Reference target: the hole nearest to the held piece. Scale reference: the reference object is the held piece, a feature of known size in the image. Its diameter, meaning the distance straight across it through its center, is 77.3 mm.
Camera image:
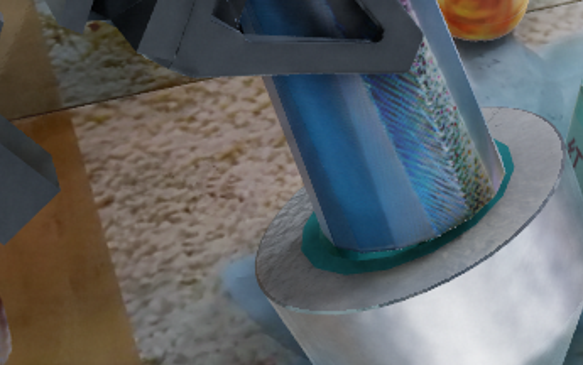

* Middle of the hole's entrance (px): [405, 198]
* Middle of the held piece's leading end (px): [413, 196]
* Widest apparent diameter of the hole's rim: 192 px
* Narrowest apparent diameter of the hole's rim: 90 px
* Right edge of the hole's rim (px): [491, 156]
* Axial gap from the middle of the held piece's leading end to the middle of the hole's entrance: 4 mm
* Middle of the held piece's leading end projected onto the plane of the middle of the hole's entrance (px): [417, 205]
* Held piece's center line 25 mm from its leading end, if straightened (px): [387, 144]
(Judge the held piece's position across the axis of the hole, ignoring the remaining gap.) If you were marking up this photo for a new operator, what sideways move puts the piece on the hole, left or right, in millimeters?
Left, 3 mm
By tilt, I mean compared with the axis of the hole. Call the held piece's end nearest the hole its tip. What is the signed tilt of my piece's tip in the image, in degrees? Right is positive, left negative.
-3.9°
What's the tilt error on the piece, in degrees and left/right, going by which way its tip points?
3.9° left
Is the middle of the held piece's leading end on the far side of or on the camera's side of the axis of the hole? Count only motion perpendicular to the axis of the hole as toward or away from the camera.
Camera's side
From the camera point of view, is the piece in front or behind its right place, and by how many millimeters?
In front, 10 mm
